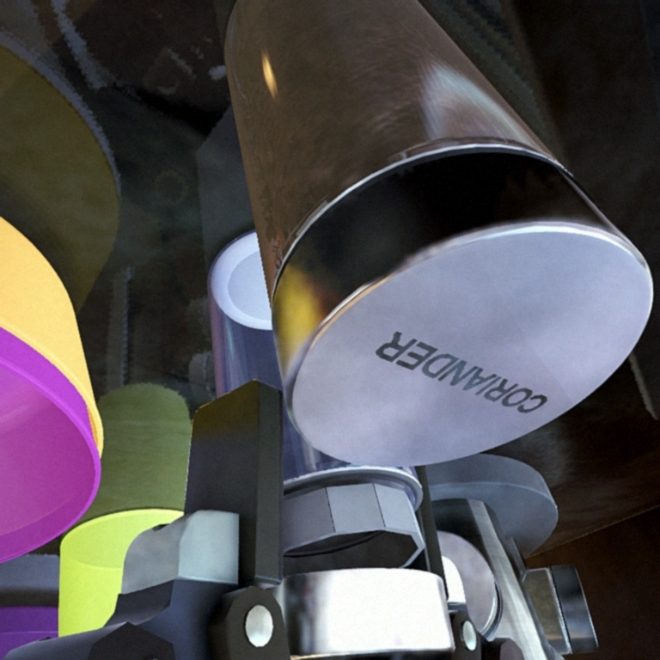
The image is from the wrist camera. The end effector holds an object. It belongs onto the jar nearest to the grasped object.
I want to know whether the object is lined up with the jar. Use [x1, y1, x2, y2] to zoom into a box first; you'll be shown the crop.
[170, 340, 490, 660]
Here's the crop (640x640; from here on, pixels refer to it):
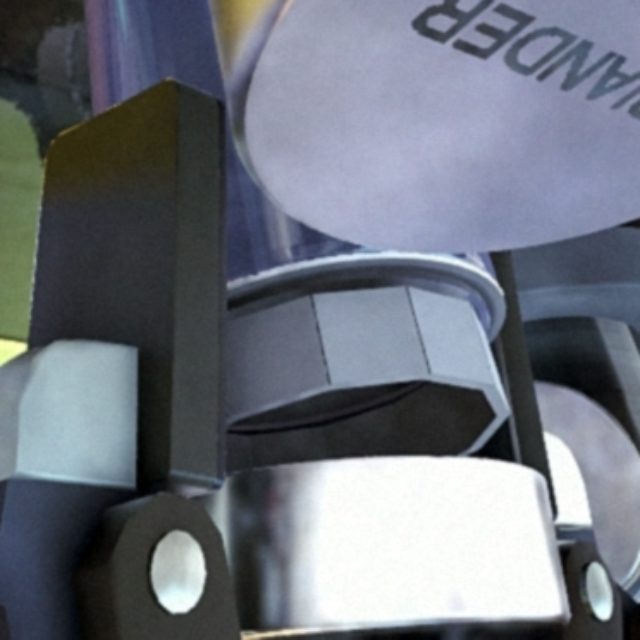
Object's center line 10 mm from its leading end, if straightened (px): x=351, y=616
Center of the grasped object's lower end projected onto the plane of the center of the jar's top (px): x=319, y=457
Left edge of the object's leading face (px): x=113, y=526
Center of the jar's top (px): x=335, y=453

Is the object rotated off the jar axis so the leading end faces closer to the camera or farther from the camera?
Closer

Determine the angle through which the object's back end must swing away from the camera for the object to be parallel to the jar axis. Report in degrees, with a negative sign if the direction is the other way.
-6
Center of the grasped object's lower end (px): x=329, y=505
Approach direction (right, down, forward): [-0.20, -0.74, 0.64]

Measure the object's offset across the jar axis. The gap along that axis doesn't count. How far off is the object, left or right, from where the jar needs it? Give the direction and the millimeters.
1.6 mm left

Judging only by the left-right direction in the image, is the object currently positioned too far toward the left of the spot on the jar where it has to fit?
Yes

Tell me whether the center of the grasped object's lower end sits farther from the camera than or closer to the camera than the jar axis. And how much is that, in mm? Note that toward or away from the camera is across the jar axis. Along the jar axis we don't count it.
0.4 mm farther
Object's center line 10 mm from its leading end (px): x=338, y=619
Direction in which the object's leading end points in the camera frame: [-0.08, -0.82, 0.57]
